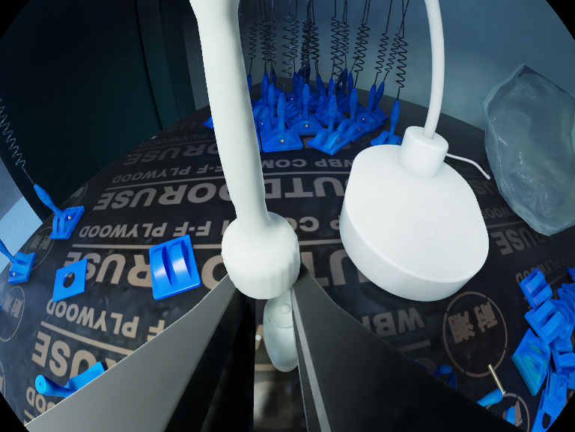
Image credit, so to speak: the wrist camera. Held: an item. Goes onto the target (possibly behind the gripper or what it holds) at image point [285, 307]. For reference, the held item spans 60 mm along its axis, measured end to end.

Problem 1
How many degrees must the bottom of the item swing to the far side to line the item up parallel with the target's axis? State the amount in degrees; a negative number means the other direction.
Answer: -5

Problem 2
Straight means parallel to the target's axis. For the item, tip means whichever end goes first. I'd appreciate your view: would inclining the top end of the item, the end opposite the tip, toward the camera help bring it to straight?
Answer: No

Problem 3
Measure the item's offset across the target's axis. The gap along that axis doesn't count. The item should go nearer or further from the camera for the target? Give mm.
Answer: Nearer, 1.5 mm.

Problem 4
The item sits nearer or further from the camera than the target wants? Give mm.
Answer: Further, 1.5 mm.

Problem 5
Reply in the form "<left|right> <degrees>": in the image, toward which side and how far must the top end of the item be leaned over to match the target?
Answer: right 2

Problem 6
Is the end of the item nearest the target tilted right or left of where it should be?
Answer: right
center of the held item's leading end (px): (264,266)
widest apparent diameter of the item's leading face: 71 px
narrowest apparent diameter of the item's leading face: 63 px
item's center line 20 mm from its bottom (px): (252,216)
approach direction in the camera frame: [0.01, 0.69, 0.72]
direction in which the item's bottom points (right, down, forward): [0.02, 0.63, 0.78]
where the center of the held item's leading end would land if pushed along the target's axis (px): (270,304)
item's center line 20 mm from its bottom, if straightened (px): (255,209)
